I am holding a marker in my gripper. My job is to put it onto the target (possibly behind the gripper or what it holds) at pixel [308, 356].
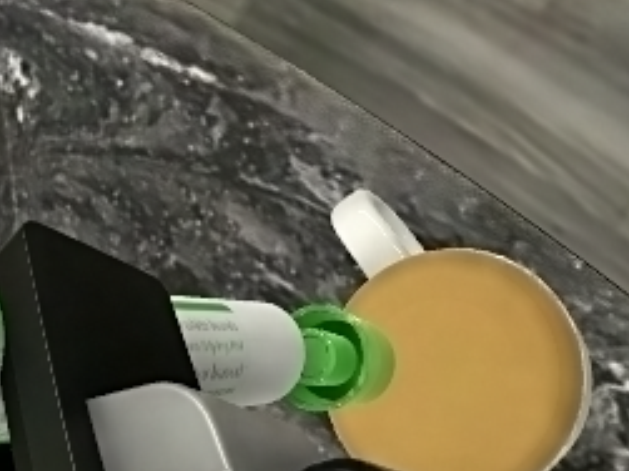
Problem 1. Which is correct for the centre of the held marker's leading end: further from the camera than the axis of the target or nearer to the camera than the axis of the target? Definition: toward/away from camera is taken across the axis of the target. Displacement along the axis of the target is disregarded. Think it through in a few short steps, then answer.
Leading end at [261, 352], target at [308, 356]
Gap along the axis ≈ 4.3 mm
Pushed straight on, it lands at [270, 354]
Its miss has a component of 38.1 px further from the camera
Scale that way ≈ 5.5 px/mm
Offset = 38.1 / 5.5 = 6.9 mm
Answer: Further
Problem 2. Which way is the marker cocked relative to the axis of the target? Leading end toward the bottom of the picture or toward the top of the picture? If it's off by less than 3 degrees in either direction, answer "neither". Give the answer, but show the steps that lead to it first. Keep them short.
Leading end at [261, 352]
10 mm back along its center line: [230, 354]
If it were straight, that would be at [236, 350]
The difference has a component of 4.7 px toward the bottom of the picture
At about 6.38 px/mm, that's 4.7 / 6.38 = 0.7 mm
Its back end leans asin(0.7 / 10) = 4° that way, so its leading end points toward the top of the picture
Answer: Up
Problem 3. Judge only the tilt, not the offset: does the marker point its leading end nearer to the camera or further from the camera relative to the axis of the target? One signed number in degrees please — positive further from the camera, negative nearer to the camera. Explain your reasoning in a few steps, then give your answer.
If it were straight, the marker would be seen about 23° from end-on
It's seen about 28° from end-on
Its back end leans 28 - 23 = 5° further from the camera, so its leading end points nearer to the camera
Answer: -5
